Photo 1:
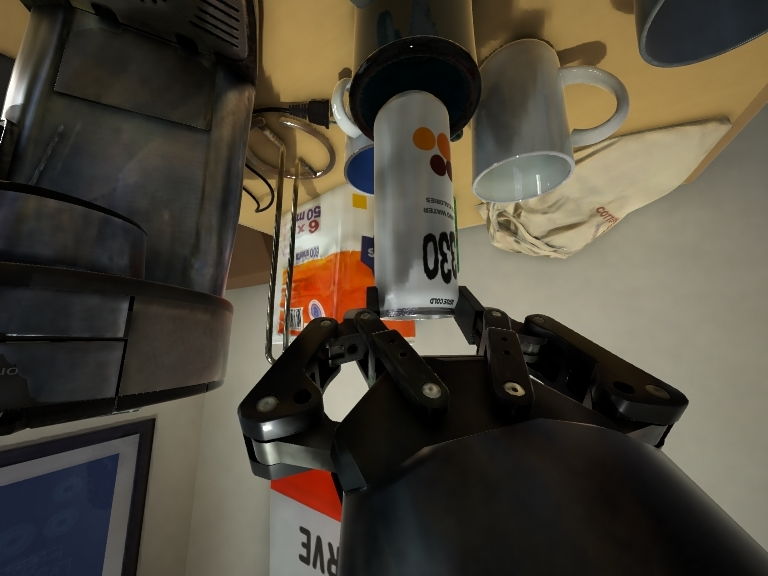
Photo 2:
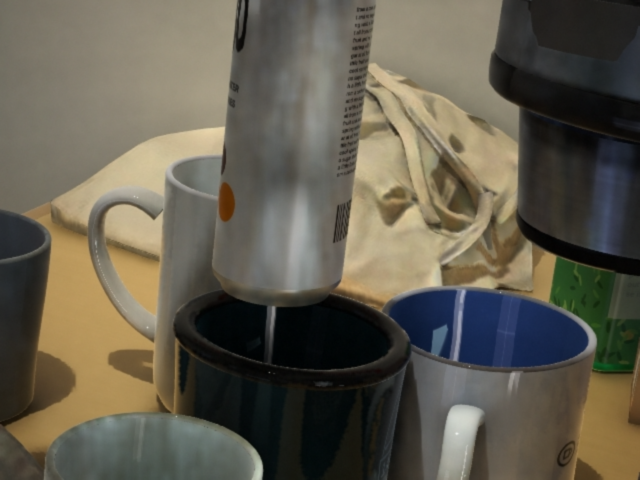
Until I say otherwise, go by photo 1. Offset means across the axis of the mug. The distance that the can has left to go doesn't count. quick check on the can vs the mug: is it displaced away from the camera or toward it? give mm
toward the camera, 15.1 mm
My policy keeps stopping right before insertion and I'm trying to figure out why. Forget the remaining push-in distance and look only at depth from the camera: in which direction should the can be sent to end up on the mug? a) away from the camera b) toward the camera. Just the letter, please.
a
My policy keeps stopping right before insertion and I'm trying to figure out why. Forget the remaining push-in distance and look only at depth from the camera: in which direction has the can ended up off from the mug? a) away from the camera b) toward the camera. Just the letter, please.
b
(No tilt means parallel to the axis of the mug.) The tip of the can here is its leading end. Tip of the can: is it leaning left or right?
Left.
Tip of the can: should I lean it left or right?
Right.
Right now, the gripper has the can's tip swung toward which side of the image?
Left
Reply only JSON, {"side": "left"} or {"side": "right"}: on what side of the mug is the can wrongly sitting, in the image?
{"side": "left"}
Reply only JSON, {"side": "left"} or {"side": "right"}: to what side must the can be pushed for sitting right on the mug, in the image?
{"side": "right"}
